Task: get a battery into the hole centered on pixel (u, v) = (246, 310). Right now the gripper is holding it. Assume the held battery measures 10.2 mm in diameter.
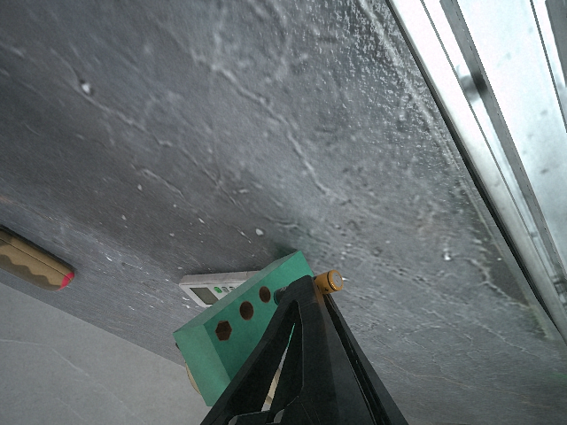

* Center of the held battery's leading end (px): [278, 298]
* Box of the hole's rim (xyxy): [239, 301, 253, 319]
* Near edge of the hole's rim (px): [240, 312]
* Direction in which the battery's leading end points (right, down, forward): [-0.67, 0.43, 0.61]
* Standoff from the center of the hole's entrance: 22.8 mm
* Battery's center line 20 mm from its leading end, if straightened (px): [304, 290]
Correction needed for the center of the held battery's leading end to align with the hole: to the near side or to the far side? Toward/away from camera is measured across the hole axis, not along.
Near side
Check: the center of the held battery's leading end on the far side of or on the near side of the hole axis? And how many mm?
Far side, 6.9 mm
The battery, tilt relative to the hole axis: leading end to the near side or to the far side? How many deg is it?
Far side, 5°
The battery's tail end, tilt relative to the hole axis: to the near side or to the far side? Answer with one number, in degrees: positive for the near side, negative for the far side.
+5
